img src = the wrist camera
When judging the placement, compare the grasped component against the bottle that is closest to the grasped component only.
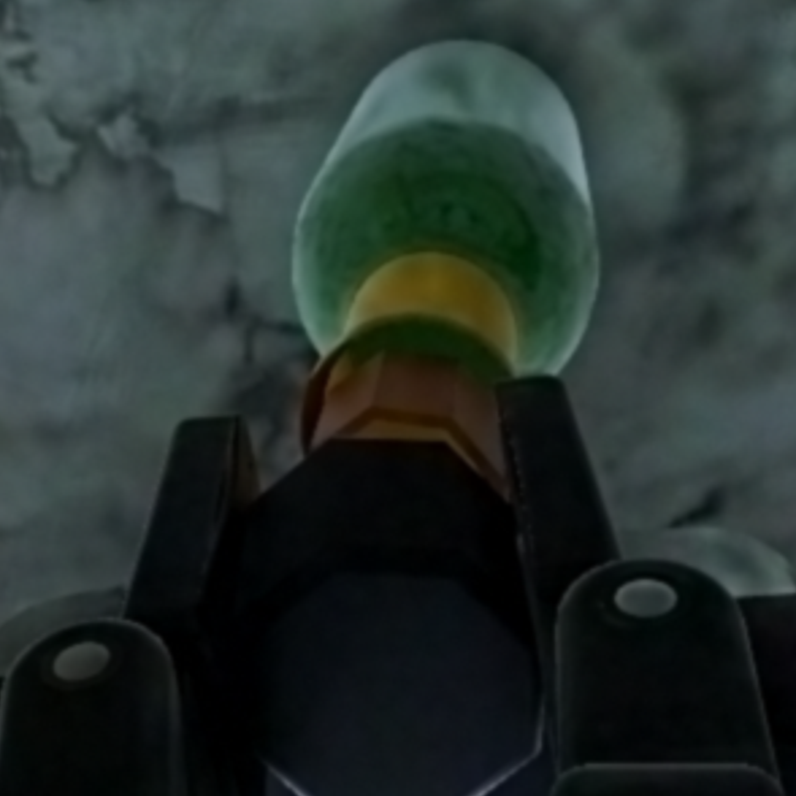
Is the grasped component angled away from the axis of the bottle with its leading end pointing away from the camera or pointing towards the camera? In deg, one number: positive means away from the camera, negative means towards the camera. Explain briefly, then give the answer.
If it were straight, the grasped component would be seen about 27° from end-on
It's seen about 31° from end-on
Its tail end leans 31 - 27 = 4° away from the camera, so its leading end points towards the camera
=> -4
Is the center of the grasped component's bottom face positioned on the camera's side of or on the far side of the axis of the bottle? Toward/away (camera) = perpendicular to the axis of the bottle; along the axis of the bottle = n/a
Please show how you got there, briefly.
Leading end at (382, 552), bottle at (402, 503)
Gap along the axis ≈ 17.8 mm
Pushed straight on, it lands at (397, 474)
Its miss has a component of 27.7 px towards the camera
Scale that way ≈ 8.89 px/mm
Offset = 27.7 / 8.89 = 3.1 mm
=> Camera's side
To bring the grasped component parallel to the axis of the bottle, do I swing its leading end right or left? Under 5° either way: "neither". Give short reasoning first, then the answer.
Leading end at (382, 552)
20 mm back along its center line: (387, 685)
If it were straight, that would be at (361, 667)
The difference has a component of 29.0 px right
At about 12.53 px/mm, that's 29.0 / 12.53 = 2.3 mm
Its tail end leans asin(2.3 / 20) = 7° that way, so its leading end points left
=> Right
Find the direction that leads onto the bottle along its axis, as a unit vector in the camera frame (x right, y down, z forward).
[0.18, -0.18, 0.97]
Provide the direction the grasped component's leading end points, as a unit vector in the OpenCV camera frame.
[0.07, -0.26, 0.96]
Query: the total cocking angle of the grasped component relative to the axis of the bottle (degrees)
8
